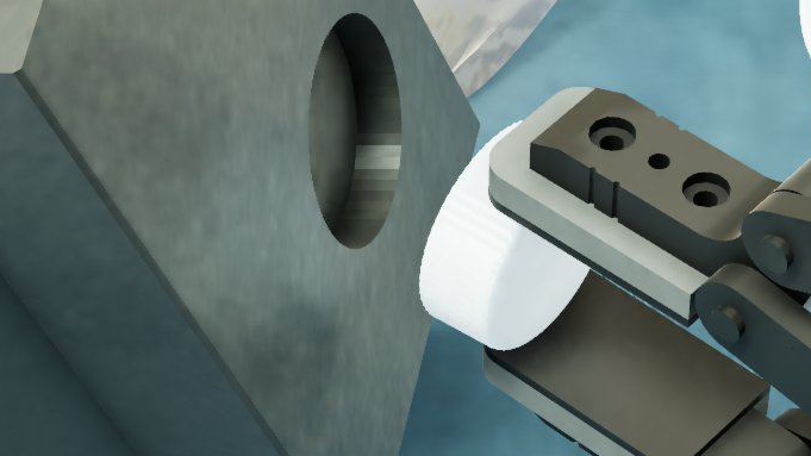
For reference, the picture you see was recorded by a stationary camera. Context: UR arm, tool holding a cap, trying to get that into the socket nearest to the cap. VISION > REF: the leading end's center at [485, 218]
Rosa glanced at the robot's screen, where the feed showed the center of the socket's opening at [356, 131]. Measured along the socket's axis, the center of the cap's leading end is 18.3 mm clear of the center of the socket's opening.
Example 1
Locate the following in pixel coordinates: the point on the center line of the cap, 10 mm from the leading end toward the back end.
[542, 250]

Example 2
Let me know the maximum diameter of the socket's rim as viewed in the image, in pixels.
236 px

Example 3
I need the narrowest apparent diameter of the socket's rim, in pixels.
93 px

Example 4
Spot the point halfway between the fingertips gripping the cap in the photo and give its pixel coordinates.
[559, 249]

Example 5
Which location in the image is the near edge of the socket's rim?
[308, 129]

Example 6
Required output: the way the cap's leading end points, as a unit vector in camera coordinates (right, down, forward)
[-0.77, -0.46, 0.44]

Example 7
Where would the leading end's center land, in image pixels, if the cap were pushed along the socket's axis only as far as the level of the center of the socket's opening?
[367, 217]

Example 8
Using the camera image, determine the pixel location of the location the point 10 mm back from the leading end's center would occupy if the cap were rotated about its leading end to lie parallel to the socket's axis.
[551, 219]

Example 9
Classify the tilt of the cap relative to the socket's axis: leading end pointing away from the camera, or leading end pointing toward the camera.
Away

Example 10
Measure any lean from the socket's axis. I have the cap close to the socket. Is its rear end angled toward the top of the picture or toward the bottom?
Bottom

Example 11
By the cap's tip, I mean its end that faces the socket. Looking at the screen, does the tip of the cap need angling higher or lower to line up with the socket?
Lower

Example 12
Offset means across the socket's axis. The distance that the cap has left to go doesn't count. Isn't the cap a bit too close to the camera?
No

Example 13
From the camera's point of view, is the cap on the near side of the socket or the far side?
The far side.
